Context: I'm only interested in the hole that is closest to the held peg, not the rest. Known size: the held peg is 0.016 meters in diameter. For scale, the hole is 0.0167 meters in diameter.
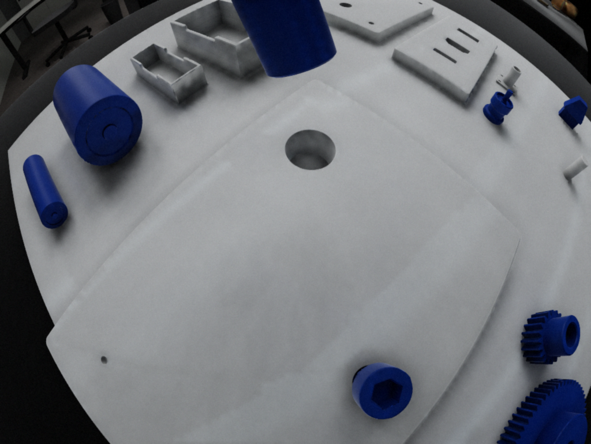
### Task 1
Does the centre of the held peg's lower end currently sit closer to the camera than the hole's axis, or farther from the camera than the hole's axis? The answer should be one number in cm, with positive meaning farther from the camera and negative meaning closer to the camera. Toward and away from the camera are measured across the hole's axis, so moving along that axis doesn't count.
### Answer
-0.41
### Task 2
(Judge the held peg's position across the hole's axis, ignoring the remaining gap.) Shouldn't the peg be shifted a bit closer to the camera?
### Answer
No
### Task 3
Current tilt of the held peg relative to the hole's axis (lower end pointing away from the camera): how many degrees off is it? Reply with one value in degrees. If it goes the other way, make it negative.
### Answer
-17
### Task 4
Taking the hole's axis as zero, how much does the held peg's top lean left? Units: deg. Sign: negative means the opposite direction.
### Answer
21
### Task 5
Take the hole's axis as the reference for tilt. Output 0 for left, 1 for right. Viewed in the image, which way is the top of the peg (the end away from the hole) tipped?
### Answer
0
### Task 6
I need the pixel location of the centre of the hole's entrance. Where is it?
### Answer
(310, 148)
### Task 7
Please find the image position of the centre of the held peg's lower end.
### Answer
(301, 62)
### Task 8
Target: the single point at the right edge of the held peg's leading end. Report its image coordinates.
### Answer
(337, 52)
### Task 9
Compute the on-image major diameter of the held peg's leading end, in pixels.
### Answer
73
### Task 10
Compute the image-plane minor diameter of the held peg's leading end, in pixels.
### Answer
19
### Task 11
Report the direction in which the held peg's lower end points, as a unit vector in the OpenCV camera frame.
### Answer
[0.34, 0.61, 0.72]
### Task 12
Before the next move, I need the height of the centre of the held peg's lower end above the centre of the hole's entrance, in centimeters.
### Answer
3.69
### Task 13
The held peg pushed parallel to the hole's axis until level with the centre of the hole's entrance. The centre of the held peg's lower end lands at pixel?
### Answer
(298, 157)
